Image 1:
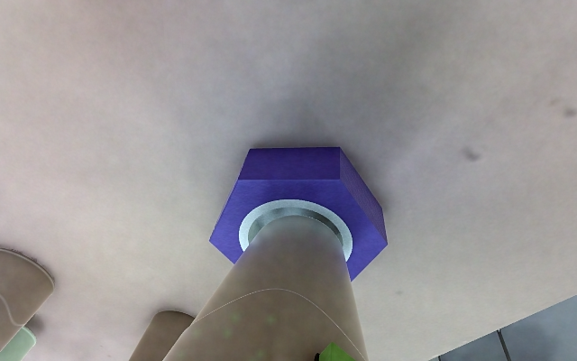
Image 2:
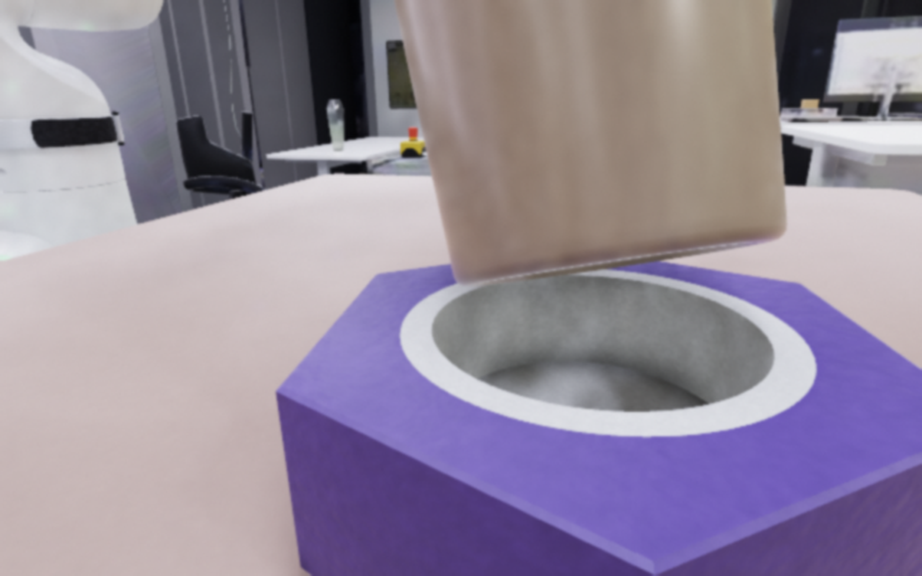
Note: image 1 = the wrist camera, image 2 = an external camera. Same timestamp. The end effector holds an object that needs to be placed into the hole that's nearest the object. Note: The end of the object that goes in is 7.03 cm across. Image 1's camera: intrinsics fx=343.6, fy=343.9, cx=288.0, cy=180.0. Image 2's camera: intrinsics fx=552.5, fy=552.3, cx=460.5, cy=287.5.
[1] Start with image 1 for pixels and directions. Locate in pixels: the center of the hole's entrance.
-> [294, 243]
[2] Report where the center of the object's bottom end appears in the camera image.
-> [297, 257]
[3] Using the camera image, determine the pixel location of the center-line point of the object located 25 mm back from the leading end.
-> [293, 276]
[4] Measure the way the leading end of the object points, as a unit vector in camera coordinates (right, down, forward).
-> [0.12, -0.25, 0.96]
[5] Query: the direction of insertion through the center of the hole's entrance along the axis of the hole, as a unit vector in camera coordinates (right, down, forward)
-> [0.11, -0.59, 0.80]
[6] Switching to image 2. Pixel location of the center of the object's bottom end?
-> [609, 266]
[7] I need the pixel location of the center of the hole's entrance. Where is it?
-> [592, 324]
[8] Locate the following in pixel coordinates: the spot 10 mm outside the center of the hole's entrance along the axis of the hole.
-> [595, 282]
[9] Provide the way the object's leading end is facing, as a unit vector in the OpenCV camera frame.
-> [0.14, 0.99, -0.02]
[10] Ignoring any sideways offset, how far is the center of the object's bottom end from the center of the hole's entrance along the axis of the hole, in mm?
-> 13 mm
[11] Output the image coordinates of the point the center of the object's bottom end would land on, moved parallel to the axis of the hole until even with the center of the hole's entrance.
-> [605, 323]
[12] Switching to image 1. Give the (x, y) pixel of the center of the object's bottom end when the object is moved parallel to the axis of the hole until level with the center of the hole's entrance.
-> [298, 244]
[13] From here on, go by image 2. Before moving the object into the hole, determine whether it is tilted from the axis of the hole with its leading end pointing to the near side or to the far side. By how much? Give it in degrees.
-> 18° to the near side
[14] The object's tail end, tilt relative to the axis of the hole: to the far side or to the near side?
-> far side
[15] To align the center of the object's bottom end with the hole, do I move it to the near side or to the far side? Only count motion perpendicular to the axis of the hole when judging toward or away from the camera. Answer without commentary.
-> near side
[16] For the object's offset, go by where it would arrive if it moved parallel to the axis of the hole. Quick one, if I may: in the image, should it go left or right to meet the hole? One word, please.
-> left
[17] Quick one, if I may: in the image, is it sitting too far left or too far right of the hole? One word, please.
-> right
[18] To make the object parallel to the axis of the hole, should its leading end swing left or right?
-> left
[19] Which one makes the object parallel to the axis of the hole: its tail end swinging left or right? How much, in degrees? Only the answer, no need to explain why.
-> 12° right
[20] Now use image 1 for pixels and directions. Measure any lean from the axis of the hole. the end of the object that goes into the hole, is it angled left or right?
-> right
